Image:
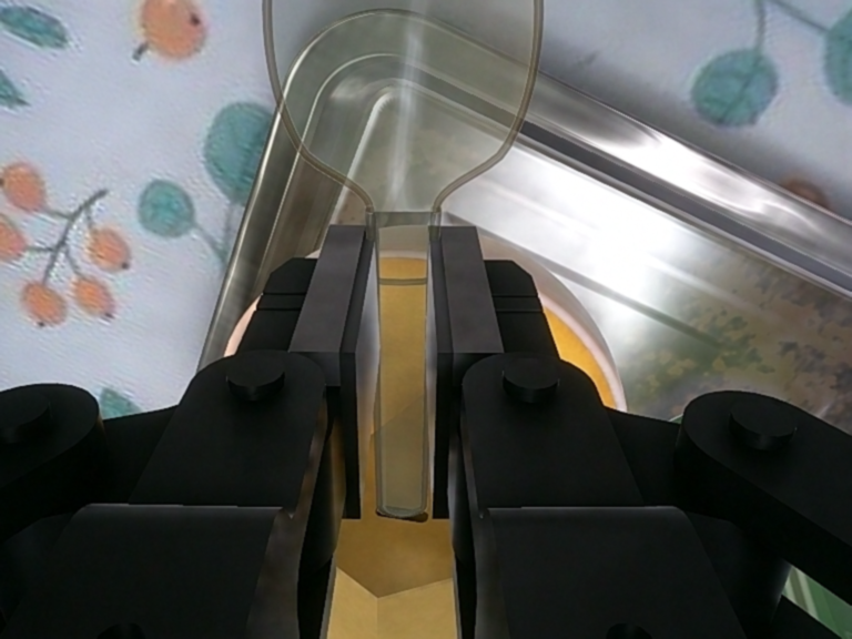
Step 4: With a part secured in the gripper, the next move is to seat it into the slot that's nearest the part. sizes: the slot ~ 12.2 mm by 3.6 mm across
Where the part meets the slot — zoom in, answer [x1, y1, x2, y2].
[250, 310, 570, 630]
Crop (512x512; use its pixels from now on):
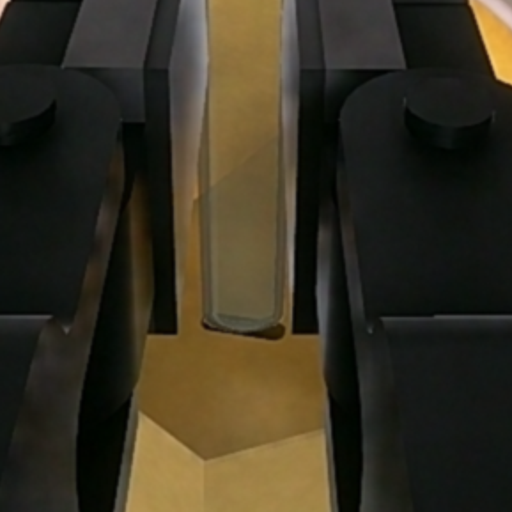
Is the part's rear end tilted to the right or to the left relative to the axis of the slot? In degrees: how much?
1° left
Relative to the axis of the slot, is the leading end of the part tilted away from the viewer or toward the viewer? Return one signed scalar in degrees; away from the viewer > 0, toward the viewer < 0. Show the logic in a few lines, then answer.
Leading end at (243, 329)
50 mm back along its center line: (243, 105)
If it were straight, that would be at (250, 11)
The difference has a component of 75.7 px toward the viewer
At about 4.97 px/mm, that's 75.7 / 4.97 = 15.2 mm
Its rear end leans asin(15.2 / 50) = 18° that way, so its leading end points away from the viewer
So: 18
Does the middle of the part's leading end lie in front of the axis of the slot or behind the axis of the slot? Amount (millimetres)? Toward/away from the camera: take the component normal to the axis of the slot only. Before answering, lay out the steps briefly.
Leading end at (243, 329), slot at (242, 326)
Gap along the axis ≈ 6.5 mm
Pushed straight in, it lands at (242, 362)
Its miss has a component of 36.8 px toward the viewer
Scale that way ≈ 5.34 px/mm
Offset = 36.8 / 5.34 = 6.9 mm
So: 6.9 mm in front
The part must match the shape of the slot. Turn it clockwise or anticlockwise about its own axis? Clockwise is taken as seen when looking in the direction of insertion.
clockwise
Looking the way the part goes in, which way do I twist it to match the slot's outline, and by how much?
Clockwise, 13°
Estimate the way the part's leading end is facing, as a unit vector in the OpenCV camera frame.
[-0.03, 0.66, 0.75]
